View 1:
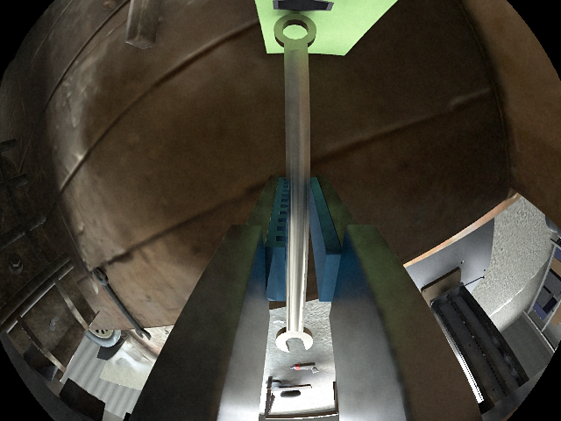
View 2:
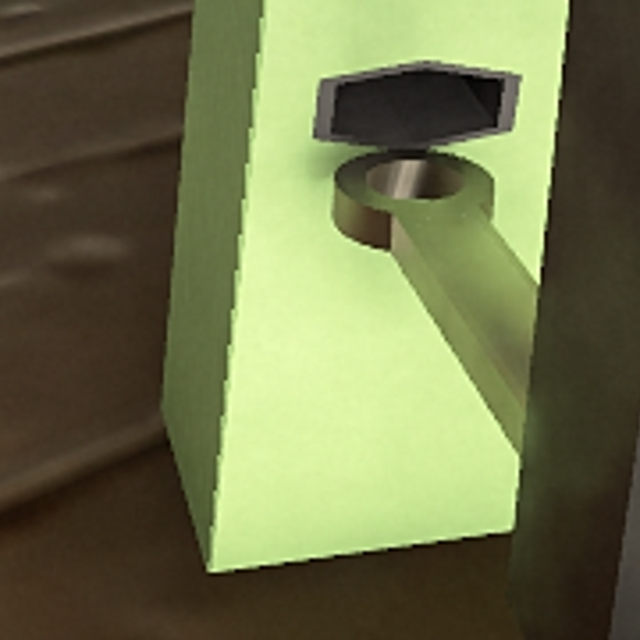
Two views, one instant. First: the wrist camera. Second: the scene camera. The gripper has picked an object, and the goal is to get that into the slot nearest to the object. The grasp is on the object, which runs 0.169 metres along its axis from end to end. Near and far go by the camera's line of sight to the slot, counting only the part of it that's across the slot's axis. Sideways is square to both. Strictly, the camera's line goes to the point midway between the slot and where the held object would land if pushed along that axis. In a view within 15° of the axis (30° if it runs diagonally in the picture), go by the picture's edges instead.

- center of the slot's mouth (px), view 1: (303, 4)
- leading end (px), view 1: (294, 16)
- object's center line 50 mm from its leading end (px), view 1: (297, 127)
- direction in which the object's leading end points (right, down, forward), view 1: [-0.01, -0.96, -0.28]
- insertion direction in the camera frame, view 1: [-0.03, -0.93, -0.37]
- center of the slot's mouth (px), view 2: (419, 106)
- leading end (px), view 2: (391, 167)
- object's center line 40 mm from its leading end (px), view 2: (516, 346)
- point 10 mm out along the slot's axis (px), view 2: (446, 149)
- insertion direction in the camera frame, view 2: [-0.38, -0.40, 0.83]
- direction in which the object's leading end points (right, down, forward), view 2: [-0.38, -0.32, 0.87]
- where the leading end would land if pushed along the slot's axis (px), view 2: (384, 156)
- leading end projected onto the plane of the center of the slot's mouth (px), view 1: (294, 11)
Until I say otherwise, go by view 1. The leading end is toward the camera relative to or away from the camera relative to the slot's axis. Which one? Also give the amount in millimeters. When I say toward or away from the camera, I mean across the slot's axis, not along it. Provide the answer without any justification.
away, 5.7 mm
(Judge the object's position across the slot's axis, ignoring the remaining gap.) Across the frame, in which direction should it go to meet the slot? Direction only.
right
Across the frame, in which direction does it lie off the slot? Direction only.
left
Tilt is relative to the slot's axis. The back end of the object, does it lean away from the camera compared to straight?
No
